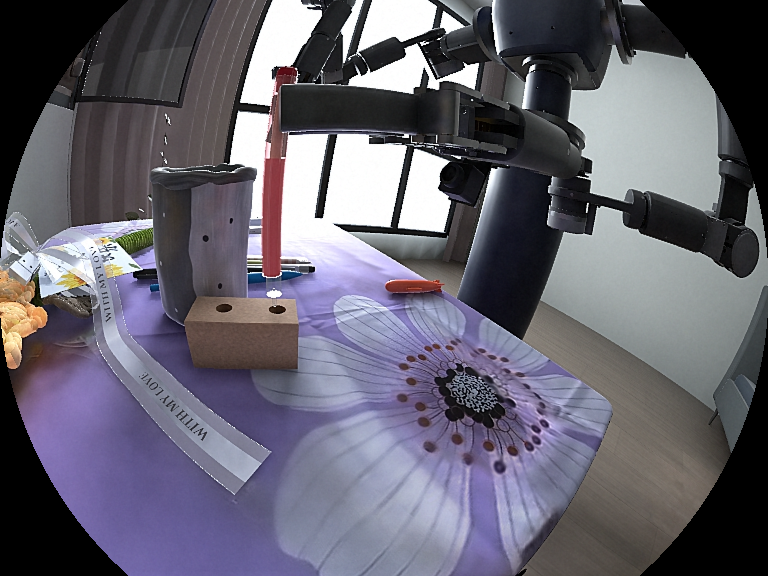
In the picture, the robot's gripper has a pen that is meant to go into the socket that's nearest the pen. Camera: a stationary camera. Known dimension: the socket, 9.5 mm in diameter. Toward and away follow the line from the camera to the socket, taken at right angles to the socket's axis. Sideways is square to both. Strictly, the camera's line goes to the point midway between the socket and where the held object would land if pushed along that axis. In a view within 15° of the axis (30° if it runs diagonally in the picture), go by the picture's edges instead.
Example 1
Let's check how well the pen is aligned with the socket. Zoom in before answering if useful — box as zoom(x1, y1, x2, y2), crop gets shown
zoom(230, 250, 330, 350)
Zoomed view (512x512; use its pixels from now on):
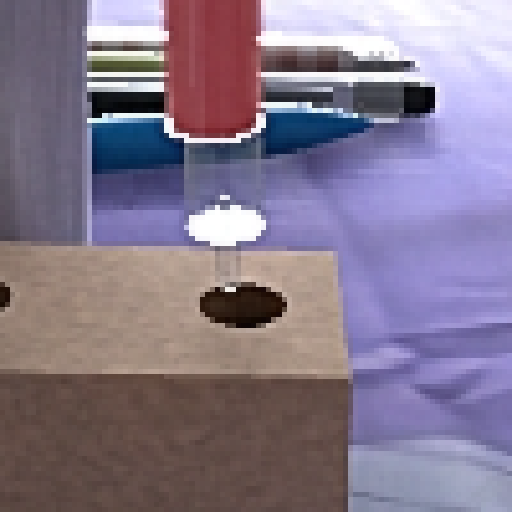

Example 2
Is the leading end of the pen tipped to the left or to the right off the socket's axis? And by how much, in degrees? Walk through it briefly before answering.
Leading end at [229, 287]
30 mm back along its center line: [220, 20]
If it were straight, that would be at [238, 18]
The difference has a component of 18.3 px to the left
At about 9.93 px/mm, that's 18.3 / 9.93 = 1.8 mm
Its upper end leans asin(1.8 / 30) = 3° that way, so its leading end points to the right
So: Right, 3 deg

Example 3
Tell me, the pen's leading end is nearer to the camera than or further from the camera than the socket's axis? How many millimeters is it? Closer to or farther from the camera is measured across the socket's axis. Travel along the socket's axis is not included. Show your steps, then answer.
Leading end at [229, 287], socket at [242, 304]
Gap along the axis ≈ 0.1 mm
Pushed straight in, it lands at [229, 289]
Its miss has a component of 15.1 px further from the camera
Scale that way ≈ 4.6 px/mm
Offset = 15.1 / 4.6 = 3.3 mm
So: Further, 3.3 mm

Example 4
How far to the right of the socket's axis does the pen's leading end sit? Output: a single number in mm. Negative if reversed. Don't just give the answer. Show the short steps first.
Leading end at [229, 287], socket at [242, 304]
Gap along the axis ≈ 0.1 mm
Pushed straight in, it lands at [229, 289]
Its miss has a component of 13.0 px to the left
Scale that way ≈ 9.2 px/mm
Offset = 13.0 / 9.2 = 1.4 mm
So: -1.4

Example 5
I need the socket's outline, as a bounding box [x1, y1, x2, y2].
[198, 282, 286, 327]

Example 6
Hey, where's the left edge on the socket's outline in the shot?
[197, 303]

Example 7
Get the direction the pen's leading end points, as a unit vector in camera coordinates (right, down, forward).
[-0.14, 0.90, 0.41]

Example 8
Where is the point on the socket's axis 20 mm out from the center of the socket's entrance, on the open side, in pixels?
[247, 127]
